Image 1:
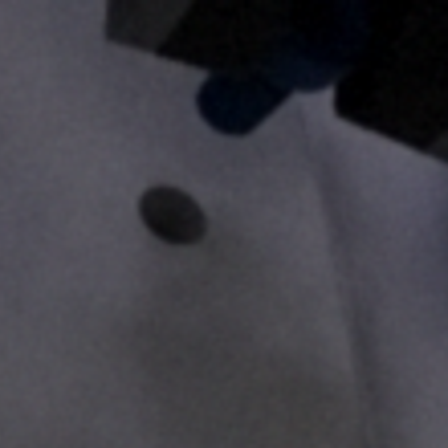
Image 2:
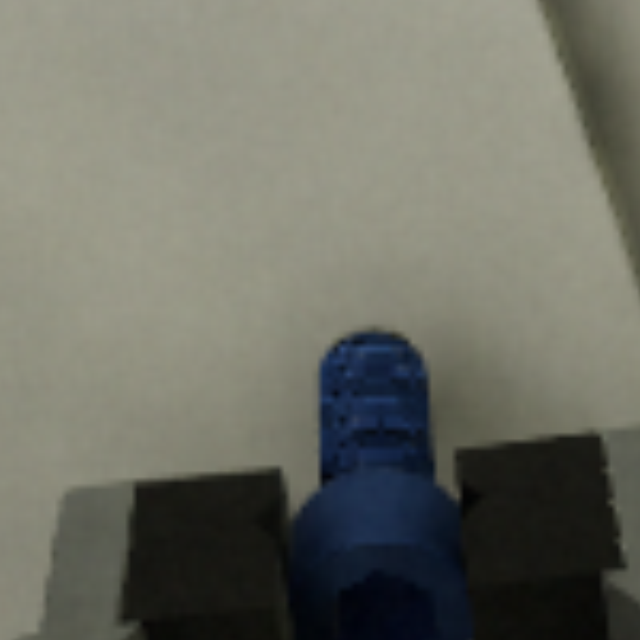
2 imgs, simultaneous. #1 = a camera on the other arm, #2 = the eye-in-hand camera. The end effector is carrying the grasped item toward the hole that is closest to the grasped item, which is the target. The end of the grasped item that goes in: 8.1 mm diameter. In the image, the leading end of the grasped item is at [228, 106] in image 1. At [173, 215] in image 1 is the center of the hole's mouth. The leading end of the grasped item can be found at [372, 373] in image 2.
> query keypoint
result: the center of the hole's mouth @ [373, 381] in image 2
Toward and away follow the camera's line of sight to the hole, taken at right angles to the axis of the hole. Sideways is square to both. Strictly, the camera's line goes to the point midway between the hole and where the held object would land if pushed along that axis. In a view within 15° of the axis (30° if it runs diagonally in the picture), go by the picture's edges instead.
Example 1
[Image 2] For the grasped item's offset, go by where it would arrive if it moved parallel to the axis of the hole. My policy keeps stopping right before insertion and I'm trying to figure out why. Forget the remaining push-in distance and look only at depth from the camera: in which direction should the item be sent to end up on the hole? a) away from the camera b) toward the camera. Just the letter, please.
a

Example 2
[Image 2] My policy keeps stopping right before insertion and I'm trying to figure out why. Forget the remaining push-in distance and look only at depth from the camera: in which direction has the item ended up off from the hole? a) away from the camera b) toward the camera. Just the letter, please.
b

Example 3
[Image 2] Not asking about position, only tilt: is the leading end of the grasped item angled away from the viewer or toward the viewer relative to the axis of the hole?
toward

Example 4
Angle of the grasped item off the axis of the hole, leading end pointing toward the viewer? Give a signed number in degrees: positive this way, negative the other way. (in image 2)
14

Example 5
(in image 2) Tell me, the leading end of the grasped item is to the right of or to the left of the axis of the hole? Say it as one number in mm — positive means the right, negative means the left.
0
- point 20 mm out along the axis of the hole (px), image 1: [232, 131]
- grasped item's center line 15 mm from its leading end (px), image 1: [273, 59]
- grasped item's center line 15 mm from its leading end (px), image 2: [378, 495]
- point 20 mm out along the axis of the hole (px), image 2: [376, 478]
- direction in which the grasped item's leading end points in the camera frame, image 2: [0.04, -0.52, 0.85]
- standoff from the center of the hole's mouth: 17 mm
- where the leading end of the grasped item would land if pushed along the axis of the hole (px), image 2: [370, 301]
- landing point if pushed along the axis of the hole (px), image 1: [181, 175]

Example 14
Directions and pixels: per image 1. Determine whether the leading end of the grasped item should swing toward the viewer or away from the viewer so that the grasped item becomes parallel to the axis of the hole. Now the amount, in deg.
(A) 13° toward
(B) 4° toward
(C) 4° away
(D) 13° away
A

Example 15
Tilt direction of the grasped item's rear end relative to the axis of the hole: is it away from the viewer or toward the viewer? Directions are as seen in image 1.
toward
